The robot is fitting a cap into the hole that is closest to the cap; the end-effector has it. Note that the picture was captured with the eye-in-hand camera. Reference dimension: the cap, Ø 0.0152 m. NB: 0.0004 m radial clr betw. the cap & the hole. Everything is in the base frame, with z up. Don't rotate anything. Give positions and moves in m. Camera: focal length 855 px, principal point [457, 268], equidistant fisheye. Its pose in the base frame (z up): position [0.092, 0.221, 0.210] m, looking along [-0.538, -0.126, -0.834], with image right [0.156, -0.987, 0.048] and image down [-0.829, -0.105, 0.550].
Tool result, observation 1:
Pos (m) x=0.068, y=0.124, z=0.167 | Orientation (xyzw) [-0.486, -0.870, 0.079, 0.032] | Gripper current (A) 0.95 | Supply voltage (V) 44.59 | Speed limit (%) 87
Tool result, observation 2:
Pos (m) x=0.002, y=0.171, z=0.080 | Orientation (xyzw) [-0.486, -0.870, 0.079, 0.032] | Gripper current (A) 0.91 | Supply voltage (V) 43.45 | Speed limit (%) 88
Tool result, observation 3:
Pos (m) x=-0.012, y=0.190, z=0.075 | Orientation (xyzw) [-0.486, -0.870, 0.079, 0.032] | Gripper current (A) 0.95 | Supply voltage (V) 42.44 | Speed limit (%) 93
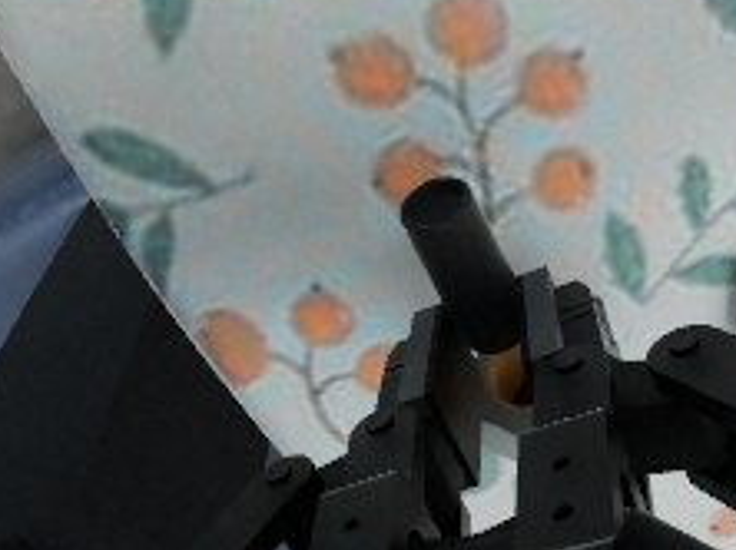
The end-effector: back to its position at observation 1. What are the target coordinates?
x=0.068, y=0.124, z=0.167
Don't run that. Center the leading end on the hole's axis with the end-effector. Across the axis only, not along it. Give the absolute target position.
x=-0.013, y=0.188, z=0.078
